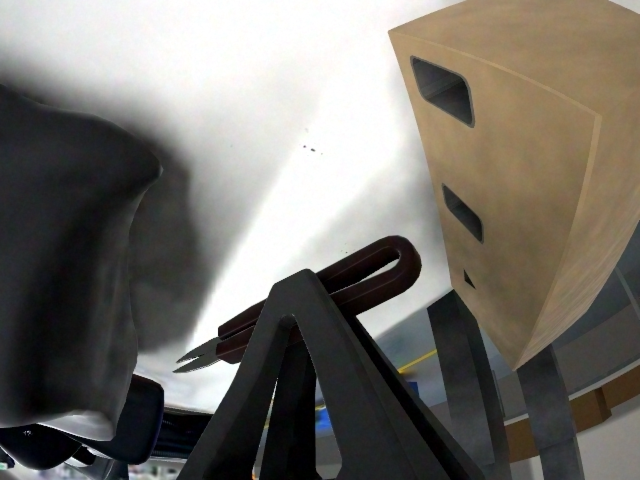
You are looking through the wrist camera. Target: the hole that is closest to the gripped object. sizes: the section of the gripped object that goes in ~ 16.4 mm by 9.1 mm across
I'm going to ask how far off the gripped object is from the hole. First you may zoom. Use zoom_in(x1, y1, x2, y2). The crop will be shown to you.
zoom_in(310, 110, 580, 380)
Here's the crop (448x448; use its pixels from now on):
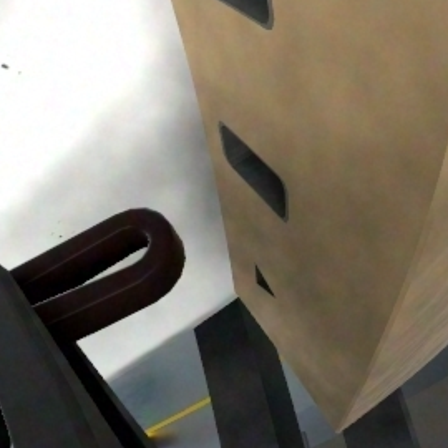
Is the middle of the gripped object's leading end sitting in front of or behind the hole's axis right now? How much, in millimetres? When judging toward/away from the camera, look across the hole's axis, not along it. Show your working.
Leading end at (177, 233), hole at (253, 170)
Gap along the axis ≈ 18.6 mm
Pushed straight in, it lands at (266, 177)
Its miss has a component of 8.0 px toward the viewer
Scale that way ≈ 1.95 px/mm
Offset = 8.0 / 1.95 = 4.1 mm
Answer: 4.1 mm in front
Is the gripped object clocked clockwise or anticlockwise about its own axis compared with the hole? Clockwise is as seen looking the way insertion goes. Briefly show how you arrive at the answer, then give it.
Across its leading end, its midline runs from (169, 216) to (186, 253)
Matched to the hole, that would run from (168, 214) to (187, 254)
So it's rolled about 7° anticlockwise
Answer: anticlockwise
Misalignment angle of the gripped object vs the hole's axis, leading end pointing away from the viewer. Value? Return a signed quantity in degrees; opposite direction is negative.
-14
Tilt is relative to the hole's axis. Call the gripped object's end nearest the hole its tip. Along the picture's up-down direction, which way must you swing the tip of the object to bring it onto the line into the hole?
Upward
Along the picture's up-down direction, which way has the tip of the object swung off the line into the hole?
Downward
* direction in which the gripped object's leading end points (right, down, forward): [0.82, -0.47, -0.32]
